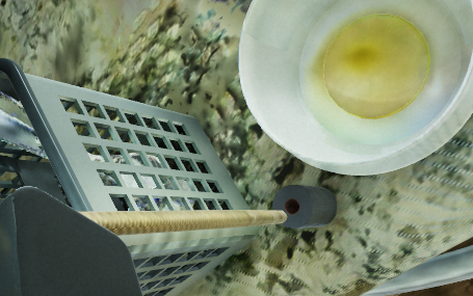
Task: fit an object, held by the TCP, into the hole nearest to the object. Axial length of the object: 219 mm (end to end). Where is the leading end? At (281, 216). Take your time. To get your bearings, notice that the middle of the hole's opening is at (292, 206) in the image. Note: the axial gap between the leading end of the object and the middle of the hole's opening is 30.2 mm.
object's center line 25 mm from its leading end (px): (268, 217)
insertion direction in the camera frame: [0.54, 0.06, 0.84]
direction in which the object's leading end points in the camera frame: [0.34, 0.08, 0.94]
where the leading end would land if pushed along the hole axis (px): (307, 216)
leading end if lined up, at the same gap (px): (264, 206)
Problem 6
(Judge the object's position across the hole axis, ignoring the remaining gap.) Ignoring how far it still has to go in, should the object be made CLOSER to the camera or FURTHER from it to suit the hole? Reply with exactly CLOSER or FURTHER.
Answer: FURTHER
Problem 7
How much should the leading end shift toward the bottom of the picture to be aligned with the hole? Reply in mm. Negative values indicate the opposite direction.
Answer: -4.6
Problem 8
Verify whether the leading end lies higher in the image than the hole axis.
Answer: no
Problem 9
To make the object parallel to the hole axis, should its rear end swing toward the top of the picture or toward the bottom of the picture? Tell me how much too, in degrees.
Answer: 0.2 deg down
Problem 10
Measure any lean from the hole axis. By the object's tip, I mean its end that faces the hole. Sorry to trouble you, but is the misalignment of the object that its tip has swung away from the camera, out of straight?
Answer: Yes
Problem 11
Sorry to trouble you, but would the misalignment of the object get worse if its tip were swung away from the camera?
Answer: Yes
